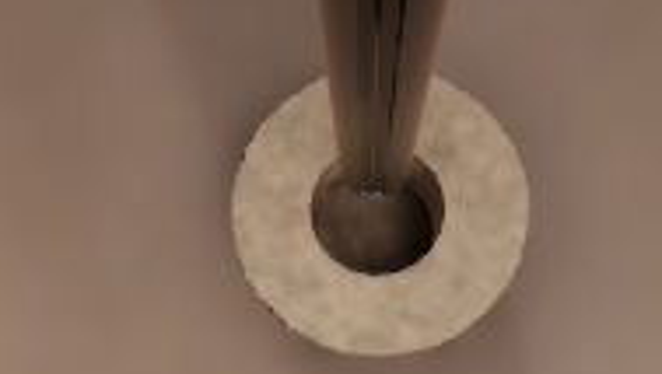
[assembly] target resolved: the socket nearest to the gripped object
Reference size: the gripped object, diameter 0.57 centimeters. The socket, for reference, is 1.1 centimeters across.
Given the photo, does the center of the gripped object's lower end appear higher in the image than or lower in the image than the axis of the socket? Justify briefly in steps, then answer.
Leading end at (374, 164), socket at (376, 209)
Gap along the axis ≈ 1.2 mm
Pushed straight in, it lands at (374, 166)
Its miss has a component of 43.0 px up in the image
Scale that way ≈ 11.89 px/mm
Offset = 43.0 / 11.89 = 3.6 mm
Answer: higher
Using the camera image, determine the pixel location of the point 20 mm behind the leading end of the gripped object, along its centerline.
(377, 107)
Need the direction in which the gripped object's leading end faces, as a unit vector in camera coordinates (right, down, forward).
[0.19, 0.08, 0.98]
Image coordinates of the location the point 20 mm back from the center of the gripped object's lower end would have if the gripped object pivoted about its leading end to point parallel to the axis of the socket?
(376, 111)
